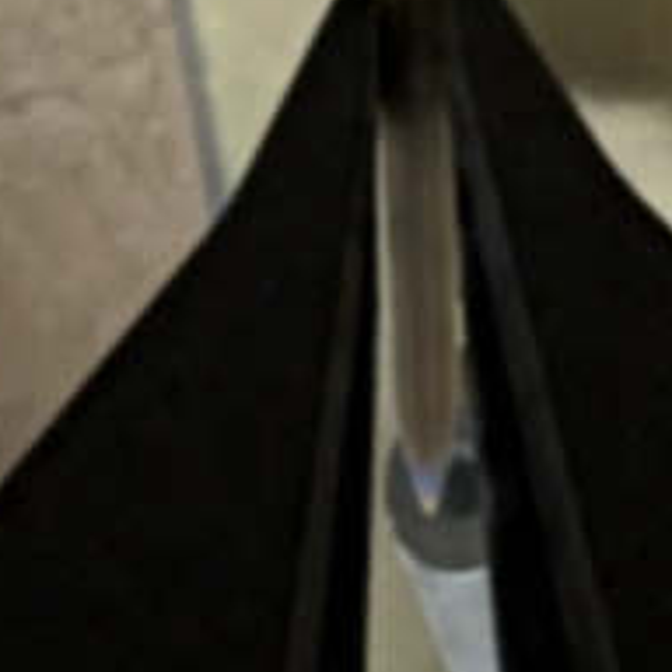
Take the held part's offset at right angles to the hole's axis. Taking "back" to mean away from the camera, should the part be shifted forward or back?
back
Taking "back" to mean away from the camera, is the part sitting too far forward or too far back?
too far forward
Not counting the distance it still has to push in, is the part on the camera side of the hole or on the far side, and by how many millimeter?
On the camera side, 2.8 mm.
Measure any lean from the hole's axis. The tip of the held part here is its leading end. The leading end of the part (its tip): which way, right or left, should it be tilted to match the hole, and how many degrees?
Right, 10°
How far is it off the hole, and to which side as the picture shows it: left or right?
4.1 mm to the left
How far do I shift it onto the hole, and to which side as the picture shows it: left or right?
4.1 mm to the right
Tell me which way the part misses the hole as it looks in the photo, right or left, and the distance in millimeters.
Left, 4.1 millimeters
